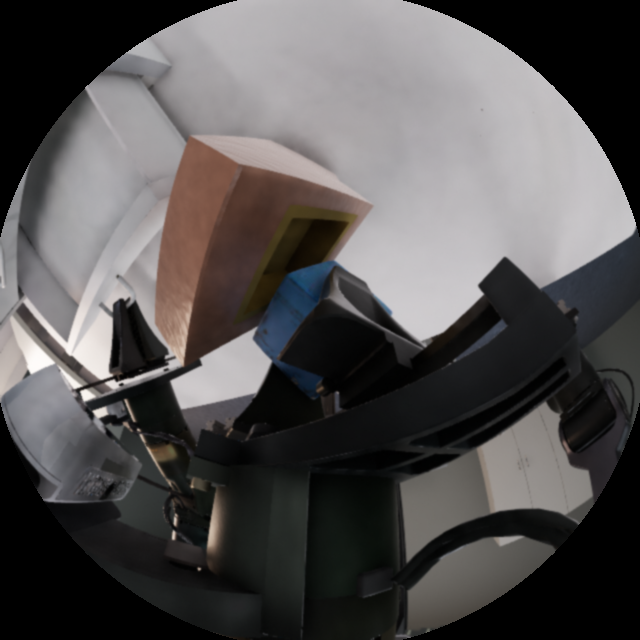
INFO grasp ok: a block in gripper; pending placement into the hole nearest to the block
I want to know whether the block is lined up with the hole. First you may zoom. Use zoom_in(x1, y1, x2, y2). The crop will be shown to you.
zoom_in(200, 180, 440, 420)
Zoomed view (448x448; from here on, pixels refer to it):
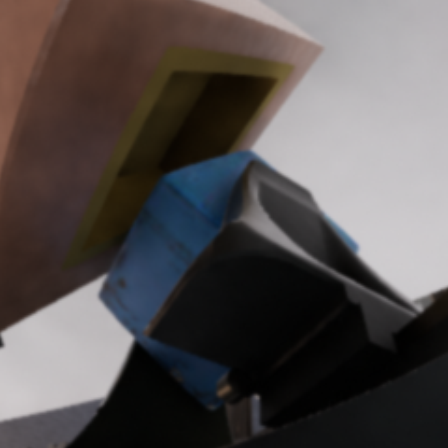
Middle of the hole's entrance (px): (186, 155)
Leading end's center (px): (174, 218)
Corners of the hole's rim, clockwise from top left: (173, 69), (280, 78), (194, 202), (80, 252)
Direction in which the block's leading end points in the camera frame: [-0.72, -0.68, 0.14]
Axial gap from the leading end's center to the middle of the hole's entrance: 3.4 mm
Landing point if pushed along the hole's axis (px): (167, 210)
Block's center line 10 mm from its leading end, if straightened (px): (197, 239)
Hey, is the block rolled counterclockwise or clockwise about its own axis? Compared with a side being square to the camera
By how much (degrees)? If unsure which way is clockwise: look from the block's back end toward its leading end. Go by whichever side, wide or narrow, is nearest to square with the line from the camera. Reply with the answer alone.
35° counterclockwise
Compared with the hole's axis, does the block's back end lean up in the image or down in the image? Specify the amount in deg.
1° up
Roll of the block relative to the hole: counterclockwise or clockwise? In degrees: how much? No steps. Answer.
0°
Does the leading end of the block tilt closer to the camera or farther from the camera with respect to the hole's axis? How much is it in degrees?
0°
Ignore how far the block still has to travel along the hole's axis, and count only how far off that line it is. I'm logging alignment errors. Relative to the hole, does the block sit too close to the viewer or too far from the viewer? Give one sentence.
It sits too far from the viewer.
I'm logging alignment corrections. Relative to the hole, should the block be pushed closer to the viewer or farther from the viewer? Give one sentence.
It should be pushed closer to the viewer.
